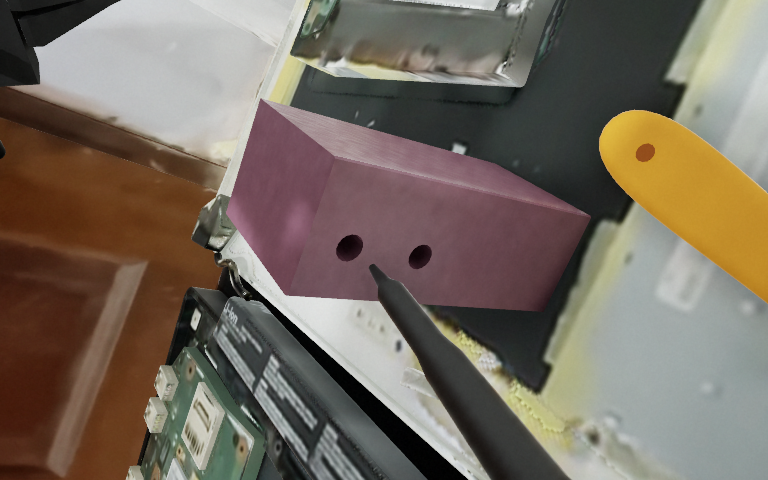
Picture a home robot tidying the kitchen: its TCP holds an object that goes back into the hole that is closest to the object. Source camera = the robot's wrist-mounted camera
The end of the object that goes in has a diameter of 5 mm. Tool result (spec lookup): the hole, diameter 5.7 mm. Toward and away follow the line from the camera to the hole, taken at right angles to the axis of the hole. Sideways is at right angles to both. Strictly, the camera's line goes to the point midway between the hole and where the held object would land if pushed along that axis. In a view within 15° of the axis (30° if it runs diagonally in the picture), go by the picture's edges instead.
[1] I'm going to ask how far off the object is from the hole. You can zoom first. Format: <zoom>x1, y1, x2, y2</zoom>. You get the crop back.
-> <zoom>230, 100, 490, 360</zoom>
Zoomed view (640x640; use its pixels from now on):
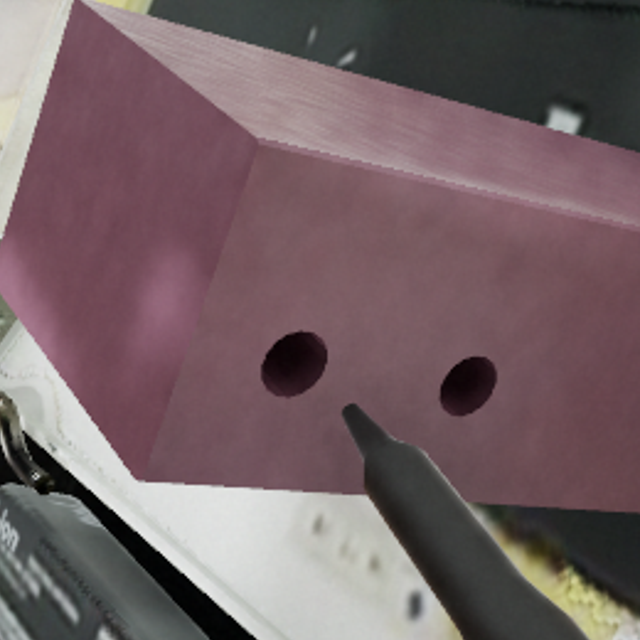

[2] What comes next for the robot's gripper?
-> Swing the object's back end 6° right and 4° closer to the camera, pivoting on its leading end. Move the object 2.6 mm farther from the camera. Then guide it straight in.

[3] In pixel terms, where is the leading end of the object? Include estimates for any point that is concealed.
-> (349, 411)

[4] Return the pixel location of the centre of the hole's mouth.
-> (294, 364)

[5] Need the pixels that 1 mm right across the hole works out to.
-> 13.0

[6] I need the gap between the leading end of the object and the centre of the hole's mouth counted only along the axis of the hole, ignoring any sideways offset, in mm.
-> 10.9 mm

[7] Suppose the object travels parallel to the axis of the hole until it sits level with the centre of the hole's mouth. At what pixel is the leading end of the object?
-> (280, 341)

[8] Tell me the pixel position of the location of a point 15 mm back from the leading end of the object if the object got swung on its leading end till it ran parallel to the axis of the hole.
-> (466, 526)

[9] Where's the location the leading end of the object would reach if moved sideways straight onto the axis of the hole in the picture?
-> (364, 434)
